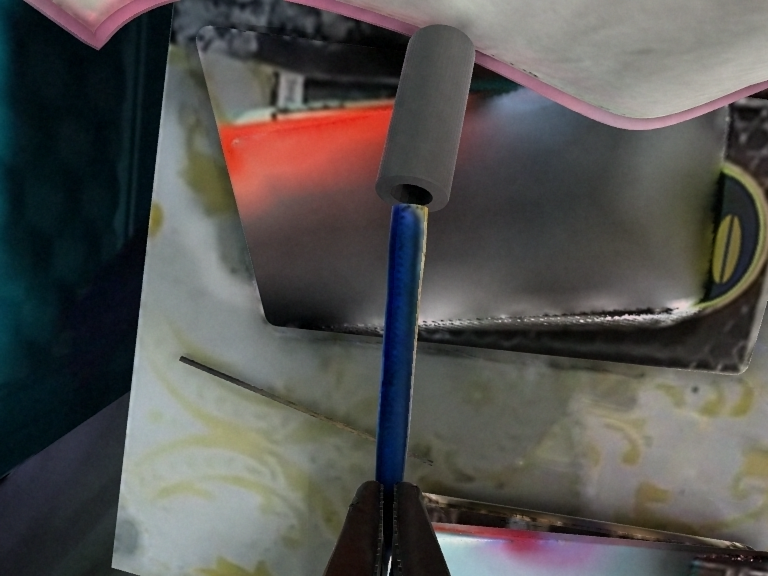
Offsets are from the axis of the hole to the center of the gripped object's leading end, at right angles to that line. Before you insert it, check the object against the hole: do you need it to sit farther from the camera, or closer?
Farther
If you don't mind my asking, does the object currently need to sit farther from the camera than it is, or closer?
farther
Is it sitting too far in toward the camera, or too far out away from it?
Too far in toward the camera
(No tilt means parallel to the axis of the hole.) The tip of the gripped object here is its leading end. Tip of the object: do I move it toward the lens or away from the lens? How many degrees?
Away from the lens, 13°
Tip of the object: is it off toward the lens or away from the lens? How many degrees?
Toward the lens, 13°
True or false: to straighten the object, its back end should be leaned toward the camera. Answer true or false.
true
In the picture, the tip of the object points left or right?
left
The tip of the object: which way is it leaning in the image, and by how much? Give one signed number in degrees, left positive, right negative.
7°
